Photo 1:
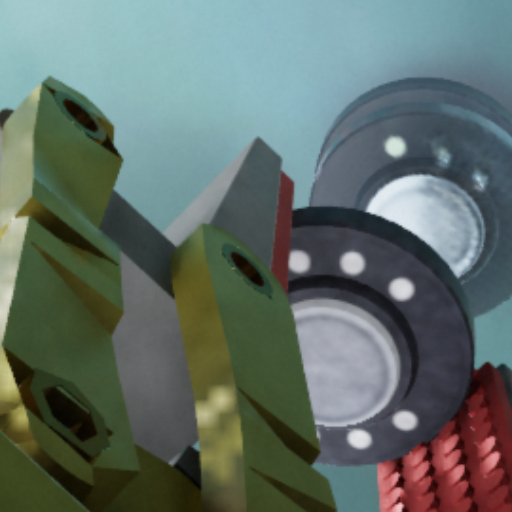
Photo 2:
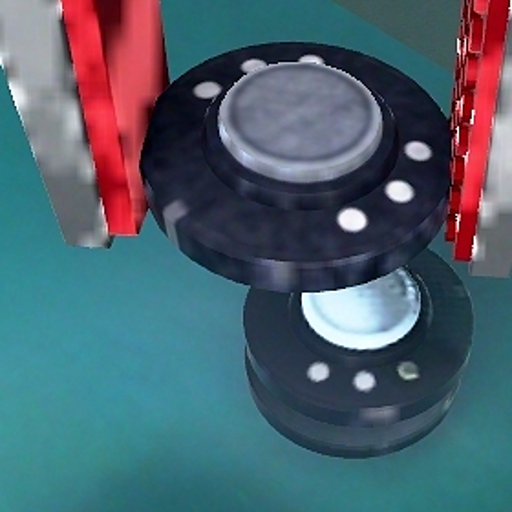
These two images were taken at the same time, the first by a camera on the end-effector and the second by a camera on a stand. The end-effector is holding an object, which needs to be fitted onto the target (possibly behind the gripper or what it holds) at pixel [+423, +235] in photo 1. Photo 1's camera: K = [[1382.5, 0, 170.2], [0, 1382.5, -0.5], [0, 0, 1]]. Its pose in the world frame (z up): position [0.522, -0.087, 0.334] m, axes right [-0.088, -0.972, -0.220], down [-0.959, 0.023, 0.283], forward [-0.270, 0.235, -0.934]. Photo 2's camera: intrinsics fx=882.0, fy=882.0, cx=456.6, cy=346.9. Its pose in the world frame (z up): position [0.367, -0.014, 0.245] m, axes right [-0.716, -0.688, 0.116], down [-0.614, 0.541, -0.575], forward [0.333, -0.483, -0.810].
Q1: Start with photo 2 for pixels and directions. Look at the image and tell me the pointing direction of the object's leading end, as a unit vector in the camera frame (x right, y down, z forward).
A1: [-0.13, 0.55, 0.83]
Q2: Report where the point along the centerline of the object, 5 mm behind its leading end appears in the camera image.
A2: (302, 143)
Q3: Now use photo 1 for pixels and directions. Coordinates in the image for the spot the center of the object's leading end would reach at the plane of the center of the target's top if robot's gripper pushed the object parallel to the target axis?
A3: (357, 228)
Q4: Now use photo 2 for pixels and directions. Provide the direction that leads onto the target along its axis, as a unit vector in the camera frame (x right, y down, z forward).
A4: [-0.12, 0.57, 0.81]
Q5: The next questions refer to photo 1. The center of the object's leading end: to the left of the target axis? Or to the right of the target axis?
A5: Left
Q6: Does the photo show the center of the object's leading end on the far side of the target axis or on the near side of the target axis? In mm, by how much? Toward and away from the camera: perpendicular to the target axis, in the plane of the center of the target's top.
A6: 1.0 mm to the far side
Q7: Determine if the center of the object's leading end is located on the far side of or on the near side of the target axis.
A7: Far side
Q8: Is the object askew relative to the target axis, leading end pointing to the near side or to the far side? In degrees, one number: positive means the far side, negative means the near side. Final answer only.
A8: -1.7
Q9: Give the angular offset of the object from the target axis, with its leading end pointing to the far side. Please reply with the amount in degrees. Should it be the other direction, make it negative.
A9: -1.7
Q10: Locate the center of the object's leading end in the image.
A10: (336, 327)
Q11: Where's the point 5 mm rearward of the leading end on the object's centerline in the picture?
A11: (331, 348)
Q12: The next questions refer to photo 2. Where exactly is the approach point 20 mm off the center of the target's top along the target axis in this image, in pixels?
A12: (366, 200)
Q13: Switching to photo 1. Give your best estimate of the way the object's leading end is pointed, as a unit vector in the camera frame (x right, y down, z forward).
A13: [0.23, -0.31, 0.92]
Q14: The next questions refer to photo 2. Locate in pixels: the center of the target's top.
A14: (361, 293)
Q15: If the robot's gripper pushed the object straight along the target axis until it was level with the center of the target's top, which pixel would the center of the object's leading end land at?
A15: (308, 324)
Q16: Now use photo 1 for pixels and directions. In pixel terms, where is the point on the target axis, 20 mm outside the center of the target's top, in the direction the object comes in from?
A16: (416, 299)
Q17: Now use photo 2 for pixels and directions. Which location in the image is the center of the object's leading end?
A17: (303, 174)
